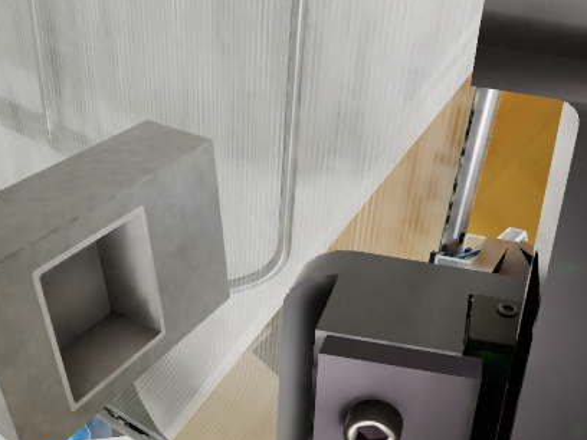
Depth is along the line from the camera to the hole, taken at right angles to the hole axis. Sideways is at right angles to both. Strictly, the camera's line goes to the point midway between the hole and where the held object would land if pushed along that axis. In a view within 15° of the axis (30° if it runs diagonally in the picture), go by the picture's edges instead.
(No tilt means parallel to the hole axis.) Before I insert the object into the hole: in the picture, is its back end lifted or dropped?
Lifted

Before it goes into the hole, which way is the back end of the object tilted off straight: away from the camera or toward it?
The back end is tilted 3° away from the camera.

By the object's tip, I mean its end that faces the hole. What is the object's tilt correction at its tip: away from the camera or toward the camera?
The tip needs 3° away from the camera.

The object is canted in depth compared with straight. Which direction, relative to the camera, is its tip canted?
Toward the camera

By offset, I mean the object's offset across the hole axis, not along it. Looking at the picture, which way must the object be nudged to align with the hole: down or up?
Down

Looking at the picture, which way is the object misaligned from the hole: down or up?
Up

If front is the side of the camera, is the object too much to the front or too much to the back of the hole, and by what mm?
Too much to the back, 2 mm.

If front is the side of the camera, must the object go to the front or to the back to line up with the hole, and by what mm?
To the front, 2 mm.

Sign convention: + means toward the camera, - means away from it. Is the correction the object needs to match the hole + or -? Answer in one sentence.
The correction is +.
